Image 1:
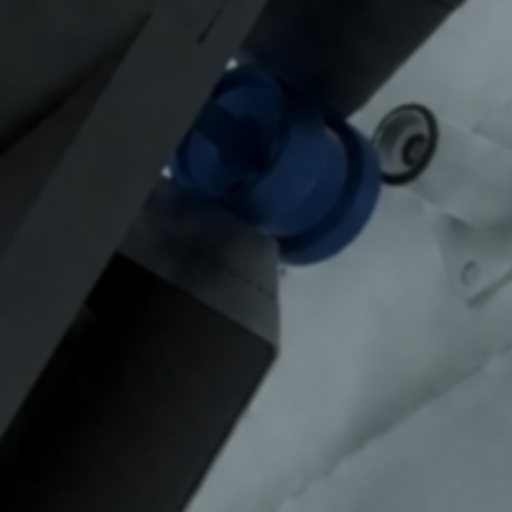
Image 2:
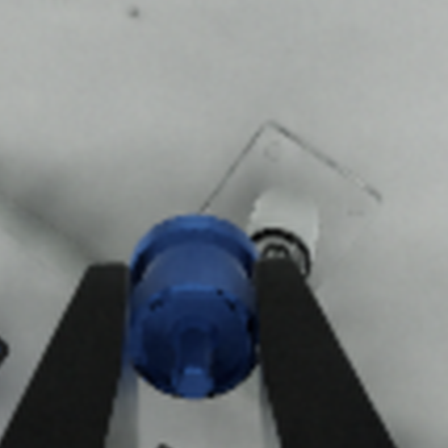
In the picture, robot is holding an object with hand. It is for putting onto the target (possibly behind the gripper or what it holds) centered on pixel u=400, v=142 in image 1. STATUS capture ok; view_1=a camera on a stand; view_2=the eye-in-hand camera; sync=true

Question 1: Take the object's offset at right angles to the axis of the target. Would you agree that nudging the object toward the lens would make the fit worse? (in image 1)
No

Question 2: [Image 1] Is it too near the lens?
No

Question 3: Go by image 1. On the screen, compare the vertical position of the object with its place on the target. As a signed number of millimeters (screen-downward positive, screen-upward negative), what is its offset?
+8 mm

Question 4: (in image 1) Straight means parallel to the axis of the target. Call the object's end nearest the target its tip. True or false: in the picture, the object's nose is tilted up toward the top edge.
False

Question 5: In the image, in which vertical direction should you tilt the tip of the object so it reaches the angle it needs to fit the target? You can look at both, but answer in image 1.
Up

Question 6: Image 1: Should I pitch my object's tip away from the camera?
No.

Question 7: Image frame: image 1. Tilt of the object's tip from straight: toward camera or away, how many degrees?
Away, 7°

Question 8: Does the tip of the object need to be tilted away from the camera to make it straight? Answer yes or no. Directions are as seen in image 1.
no
